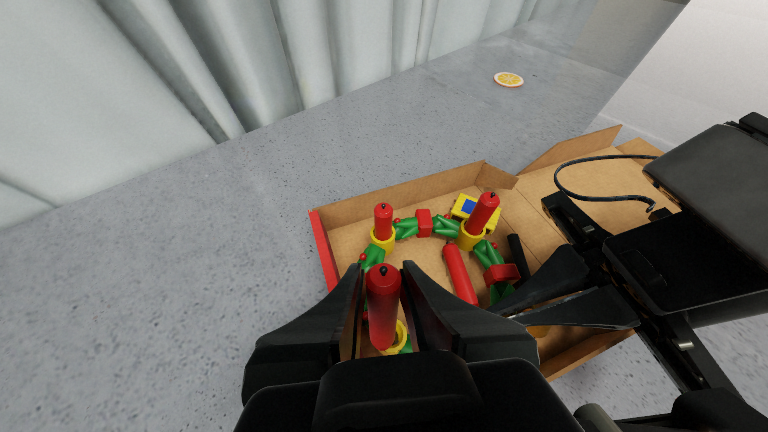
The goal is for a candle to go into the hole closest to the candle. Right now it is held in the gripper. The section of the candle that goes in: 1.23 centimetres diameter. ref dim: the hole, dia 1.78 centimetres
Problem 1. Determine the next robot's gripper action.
Tilt the candle's rear end 12 deg toward the bottom of the picture, pivoting on its leading end. Shift the candle 6.2 mm right and 6.9 mm toward the top of the picture. Then push it straight in.
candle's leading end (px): (382, 341)
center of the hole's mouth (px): (390, 334)
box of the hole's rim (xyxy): [378, 320, 403, 348]
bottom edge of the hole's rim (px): (390, 348)
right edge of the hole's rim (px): (403, 334)
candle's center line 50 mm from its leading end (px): (382, 305)
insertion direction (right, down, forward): [-0.01, 0.58, 0.82]
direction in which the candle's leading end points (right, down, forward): [-0.01, 0.73, 0.68]

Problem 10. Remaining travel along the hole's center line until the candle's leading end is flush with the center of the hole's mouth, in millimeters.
Can't tell exactly from nearly end-on: roughly 2 to 23 mm. A look from the side would help.
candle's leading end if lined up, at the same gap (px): (391, 330)
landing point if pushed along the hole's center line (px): (382, 344)
